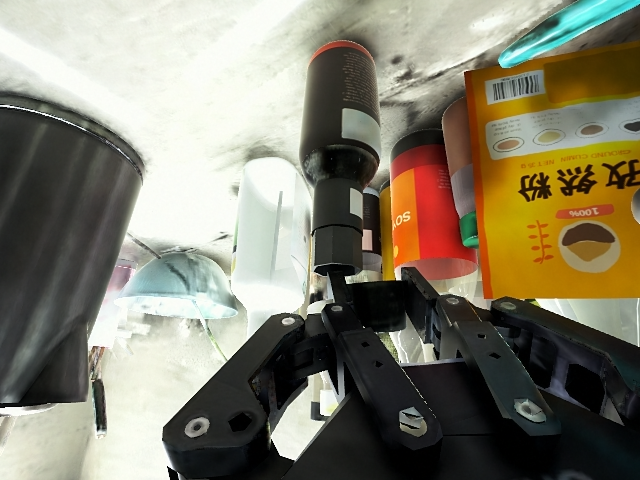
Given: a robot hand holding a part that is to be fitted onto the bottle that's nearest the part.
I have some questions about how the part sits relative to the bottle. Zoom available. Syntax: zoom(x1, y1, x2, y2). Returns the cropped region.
zoom(260, 230, 460, 430)
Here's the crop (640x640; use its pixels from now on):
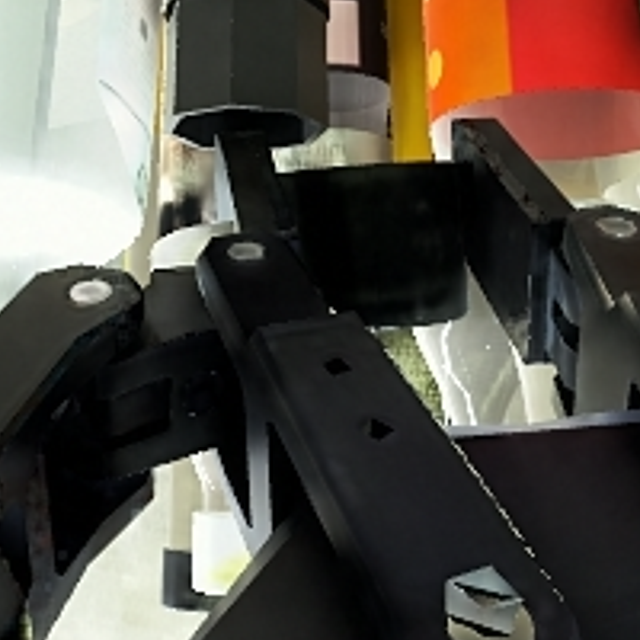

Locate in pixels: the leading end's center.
[351, 169]

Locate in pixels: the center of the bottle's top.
[244, 130]

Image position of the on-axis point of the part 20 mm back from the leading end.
[364, 294]

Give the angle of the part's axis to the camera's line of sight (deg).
88°

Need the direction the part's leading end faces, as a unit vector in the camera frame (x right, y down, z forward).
[-0.08, -0.98, 0.18]

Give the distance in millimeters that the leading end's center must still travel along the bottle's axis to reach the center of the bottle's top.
7.6 mm

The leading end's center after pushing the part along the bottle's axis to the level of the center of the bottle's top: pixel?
[350, 124]

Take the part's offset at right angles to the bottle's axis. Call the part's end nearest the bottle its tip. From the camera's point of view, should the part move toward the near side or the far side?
Toward the far side.

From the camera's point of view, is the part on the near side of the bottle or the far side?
The near side.

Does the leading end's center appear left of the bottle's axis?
no

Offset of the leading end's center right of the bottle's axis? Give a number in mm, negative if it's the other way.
17.8

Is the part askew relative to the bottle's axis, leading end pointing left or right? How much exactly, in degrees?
left, 5°

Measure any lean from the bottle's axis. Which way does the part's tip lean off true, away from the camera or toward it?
Toward

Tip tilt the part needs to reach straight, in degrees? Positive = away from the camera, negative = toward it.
+12°
